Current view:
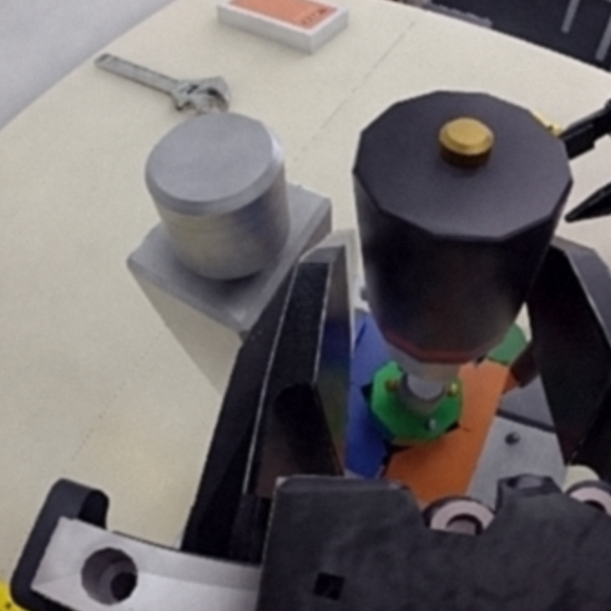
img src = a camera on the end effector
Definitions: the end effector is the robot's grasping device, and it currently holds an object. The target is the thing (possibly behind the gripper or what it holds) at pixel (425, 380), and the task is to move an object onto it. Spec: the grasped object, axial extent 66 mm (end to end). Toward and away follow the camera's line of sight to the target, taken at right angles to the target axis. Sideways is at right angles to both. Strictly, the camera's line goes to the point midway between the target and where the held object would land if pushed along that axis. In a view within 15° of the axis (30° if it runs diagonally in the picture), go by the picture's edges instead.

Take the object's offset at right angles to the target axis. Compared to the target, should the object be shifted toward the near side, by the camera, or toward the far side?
Toward the near side, 6.1 mm.
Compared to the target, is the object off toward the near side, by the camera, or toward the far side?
Toward the far side, 6.1 mm.
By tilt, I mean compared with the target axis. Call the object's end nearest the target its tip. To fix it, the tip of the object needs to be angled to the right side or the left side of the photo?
It needs to be angled to the left side.
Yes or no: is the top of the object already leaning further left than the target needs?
yes
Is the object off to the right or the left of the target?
It's off to the left.
